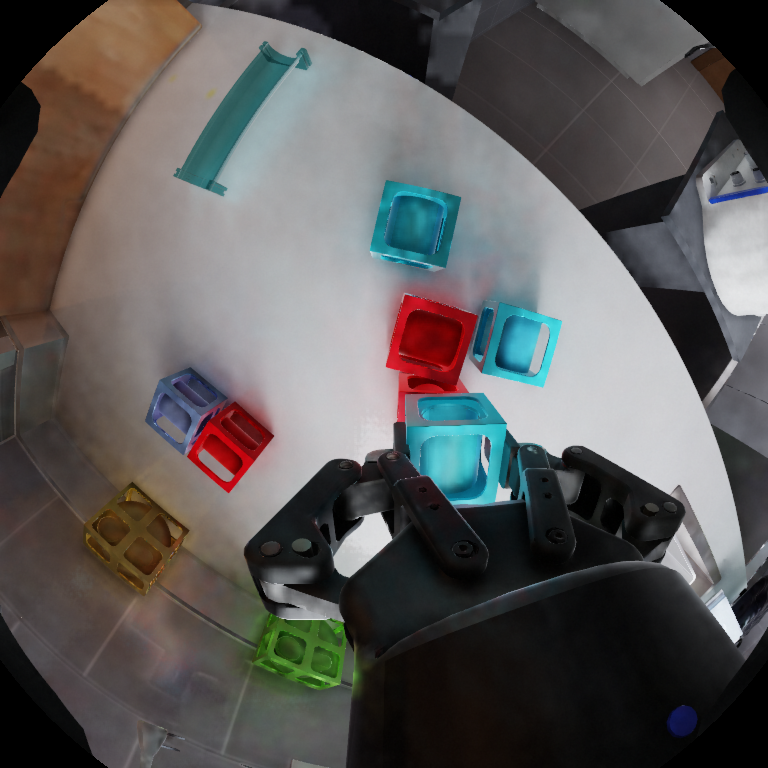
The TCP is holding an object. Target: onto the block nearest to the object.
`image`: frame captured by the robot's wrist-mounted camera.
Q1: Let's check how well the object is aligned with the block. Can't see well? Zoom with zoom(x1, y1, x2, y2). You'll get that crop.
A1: zoom(340, 340, 510, 510)
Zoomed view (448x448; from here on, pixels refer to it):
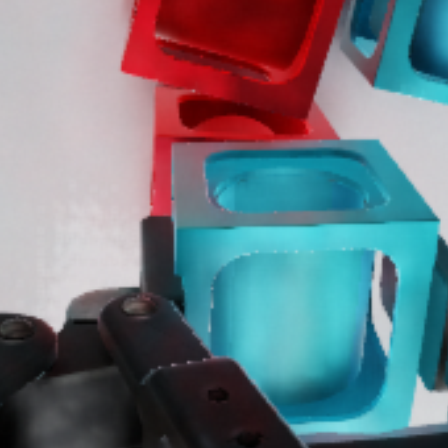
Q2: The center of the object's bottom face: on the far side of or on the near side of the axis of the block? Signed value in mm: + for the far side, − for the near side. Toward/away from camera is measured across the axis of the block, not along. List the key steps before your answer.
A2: Leading end at [272, 237], block at [245, 228]
Gap along the axis ≈ 16.9 mm
Pushed straight on, it lands at [263, 207]
Its miss has a component of 15.0 px to the near side
Scale that way ≈ 3.81 px/mm
Offset = 15.0 / 3.81 = 3.9 mm
Answer: -3.9
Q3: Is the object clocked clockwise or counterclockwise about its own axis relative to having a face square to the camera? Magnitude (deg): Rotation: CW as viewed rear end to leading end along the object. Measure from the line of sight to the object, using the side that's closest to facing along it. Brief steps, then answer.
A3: Across its leading end, its midline runs from [171, 239] to [370, 233]
Square to the camera, that would run from [177, 272] to [367, 199]
So it's rolled about 21° clockwise
Answer: clockwise, 21 degrees
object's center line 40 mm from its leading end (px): [306, 328]
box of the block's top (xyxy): [147, 135, 346, 311]
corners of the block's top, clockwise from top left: [154, 135], [346, 141], [326, 311], [147, 309]
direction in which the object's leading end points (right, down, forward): [0.01, -0.28, 0.96]
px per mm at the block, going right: 4.2
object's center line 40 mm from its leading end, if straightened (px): [301, 329]
